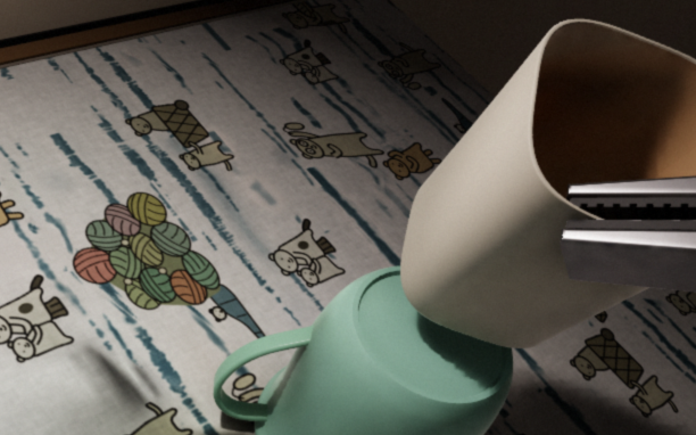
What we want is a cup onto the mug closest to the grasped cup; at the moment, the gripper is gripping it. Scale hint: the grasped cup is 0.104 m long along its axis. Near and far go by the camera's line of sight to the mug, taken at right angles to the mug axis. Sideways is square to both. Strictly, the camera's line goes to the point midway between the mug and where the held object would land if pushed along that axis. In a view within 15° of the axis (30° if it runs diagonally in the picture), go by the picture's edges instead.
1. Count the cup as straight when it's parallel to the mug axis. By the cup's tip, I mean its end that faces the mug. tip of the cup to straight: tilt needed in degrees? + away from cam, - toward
-16°
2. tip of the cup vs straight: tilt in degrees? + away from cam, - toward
+16°
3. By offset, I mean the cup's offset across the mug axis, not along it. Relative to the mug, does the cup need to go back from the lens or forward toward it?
Forward toward the lens, 24.4 mm.
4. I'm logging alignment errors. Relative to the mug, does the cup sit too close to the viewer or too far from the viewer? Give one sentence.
It sits too far from the viewer.
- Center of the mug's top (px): x=433, y=330
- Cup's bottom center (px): x=480, y=261
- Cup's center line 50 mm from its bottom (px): x=546, y=208
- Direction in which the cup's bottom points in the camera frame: [-0.24, 0.39, 0.89]
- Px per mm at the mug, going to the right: 2.6
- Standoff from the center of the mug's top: 22.1 mm
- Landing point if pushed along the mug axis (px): x=455, y=294
